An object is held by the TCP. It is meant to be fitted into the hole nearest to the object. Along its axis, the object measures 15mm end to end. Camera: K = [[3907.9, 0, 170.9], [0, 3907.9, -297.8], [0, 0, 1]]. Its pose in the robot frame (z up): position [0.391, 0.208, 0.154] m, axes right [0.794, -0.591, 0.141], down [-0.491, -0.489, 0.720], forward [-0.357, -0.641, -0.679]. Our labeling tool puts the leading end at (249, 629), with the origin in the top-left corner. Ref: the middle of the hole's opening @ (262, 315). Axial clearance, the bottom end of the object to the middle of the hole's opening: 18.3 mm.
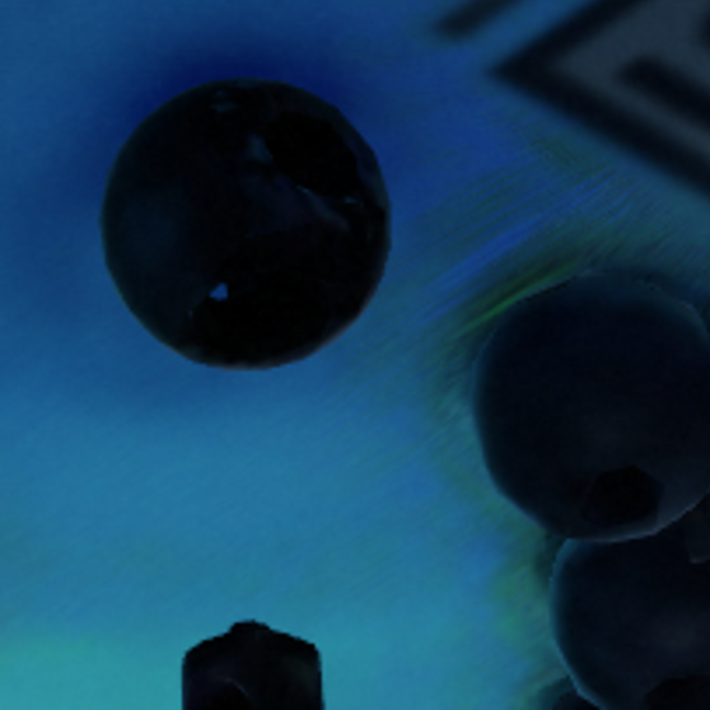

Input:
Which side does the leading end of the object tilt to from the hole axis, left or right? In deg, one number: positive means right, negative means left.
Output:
6
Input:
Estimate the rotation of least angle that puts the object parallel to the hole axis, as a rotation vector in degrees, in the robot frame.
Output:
[1, 7, 0]
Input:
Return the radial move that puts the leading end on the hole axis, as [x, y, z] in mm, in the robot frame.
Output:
[5.9, 1.9, 0.0]
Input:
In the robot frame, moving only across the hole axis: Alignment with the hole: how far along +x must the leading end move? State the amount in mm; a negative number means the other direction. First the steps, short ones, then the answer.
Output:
Move right ≈ 4.2 mm, along [0.86, -0.50, 0.00]
Move farther from the camera ≈ -4.6 mm, along [-0.50, -0.86, 0.00]
x: 4.2 × 0.86 + -4.6 × -0.5 = 5.9 mm
=> 5.9
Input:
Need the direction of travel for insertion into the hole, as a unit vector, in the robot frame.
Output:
[0.00, 0.00, -1.00]
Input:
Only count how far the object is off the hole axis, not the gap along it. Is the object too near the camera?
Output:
No
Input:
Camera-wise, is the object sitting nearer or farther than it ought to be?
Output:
farther
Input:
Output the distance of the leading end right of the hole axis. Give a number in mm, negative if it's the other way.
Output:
-4.2
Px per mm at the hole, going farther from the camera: 9.2
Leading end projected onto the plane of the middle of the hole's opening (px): (203, 369)
